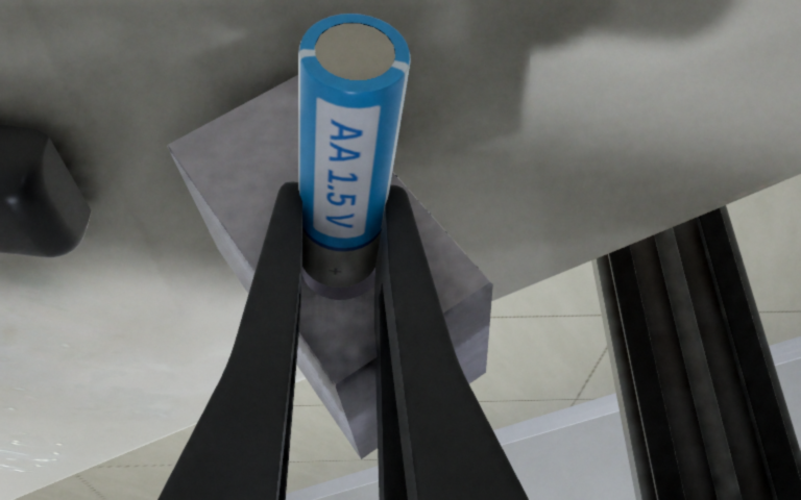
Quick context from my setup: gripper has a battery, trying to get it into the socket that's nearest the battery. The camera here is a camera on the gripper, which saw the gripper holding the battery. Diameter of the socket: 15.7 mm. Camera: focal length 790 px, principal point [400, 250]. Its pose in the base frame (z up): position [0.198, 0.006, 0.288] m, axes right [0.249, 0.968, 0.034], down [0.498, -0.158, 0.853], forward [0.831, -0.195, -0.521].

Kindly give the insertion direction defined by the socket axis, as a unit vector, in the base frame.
[0.98, -0.19, 0.00]
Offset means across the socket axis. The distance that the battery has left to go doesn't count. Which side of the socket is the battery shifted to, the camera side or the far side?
The camera side, 1.9 mm.
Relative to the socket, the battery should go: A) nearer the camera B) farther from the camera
B
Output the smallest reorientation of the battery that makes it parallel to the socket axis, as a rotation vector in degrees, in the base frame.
[0, 0, 10]
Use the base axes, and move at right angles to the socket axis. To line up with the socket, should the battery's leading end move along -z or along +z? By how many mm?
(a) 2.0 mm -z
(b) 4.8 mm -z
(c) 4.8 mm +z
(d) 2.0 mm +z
a
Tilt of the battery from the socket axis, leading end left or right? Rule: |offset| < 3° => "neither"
Left
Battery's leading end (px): [338, 258]
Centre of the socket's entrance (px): [343, 262]
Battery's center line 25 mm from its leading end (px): [345, 172]
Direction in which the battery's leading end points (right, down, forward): [-0.11, 0.53, 0.84]
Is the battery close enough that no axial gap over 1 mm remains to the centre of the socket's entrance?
No
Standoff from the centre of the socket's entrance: 4.9 mm
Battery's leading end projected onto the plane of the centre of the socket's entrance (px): [341, 271]
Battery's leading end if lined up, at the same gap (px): [339, 248]
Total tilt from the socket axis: 10°
